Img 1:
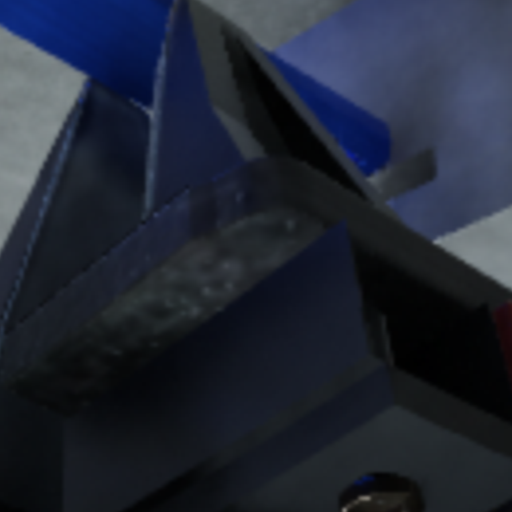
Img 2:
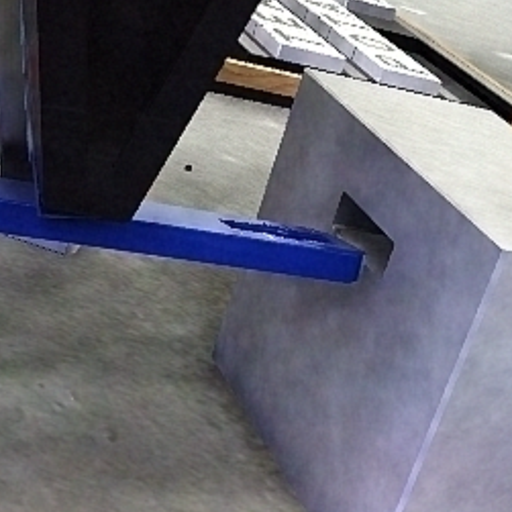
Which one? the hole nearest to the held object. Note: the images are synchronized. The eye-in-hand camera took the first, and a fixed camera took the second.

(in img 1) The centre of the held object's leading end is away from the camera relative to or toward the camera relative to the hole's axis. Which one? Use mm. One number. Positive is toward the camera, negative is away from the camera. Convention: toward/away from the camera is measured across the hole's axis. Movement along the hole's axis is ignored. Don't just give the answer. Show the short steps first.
Img 1: leading end at (363, 169), hole at (390, 183)
Img 2: leading end at (347, 257), hole at (361, 234)
Let g be the gap along the axis, d the offset away from img 1's camera, and s the offset downward in img 1
s ≈ 0.0 mm
In img 1 it looks 4.5 mm out along the axis: 0.76 g + 0.65 d = 4.5
In img 2 it looks 1.4 mm out along the axis: 0.87 g - 0.22 d - 0.44 s = 1.4
Solving: g = 2.6 mm, d = 3.9 mm
Final answer: -3.9

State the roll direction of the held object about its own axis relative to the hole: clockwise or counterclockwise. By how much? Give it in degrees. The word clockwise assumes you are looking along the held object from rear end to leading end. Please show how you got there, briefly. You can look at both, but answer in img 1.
Across its leading end, its midline runs from (333, 191) to (395, 145)
Matched to the hole, that would run from (332, 184) to (396, 153)
So it's rolled about 12° counterclockwise
Final answer: 12° counterclockwise

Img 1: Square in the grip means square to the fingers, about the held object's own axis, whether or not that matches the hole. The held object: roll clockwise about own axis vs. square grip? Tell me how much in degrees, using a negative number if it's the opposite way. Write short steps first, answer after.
Across its leading end, its midline runs from (333, 191) to (395, 145)
Square in the fingers, that would run from (333, 193) to (395, 144)
So it's rolled about 2° clockwise
Final answer: +2

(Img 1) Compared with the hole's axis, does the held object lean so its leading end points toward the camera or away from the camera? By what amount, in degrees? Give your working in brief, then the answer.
If it were straight, the held object would be seen about 51° from end-on
It's seen about 51° from end-on
Its rear end leans 51 - 51 = 0°
Final answer: 0°

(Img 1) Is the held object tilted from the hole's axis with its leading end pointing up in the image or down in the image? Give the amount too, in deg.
0°

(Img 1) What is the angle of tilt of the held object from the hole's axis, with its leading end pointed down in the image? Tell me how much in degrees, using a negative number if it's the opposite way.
0
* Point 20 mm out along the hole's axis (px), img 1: (293, 130)
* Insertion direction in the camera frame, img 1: [0.70, 0.48, 0.54]
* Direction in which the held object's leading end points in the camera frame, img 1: [0.69, 0.48, 0.54]
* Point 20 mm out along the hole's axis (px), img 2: (230, 213)
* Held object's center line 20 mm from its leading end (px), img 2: (213, 237)
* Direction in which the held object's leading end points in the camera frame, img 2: [0.86, 0.10, 0.50]
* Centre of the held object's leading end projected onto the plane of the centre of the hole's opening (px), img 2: (363, 260)
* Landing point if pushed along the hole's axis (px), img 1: (375, 175)

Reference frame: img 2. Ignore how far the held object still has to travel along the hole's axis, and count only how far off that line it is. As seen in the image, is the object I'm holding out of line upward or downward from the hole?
downward

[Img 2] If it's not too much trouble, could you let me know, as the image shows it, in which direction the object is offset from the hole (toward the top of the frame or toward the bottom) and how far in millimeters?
Toward the bottom of the frame, 3.5 mm

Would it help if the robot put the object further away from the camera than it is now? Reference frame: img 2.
Yes

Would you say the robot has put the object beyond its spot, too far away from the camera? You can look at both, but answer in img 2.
No
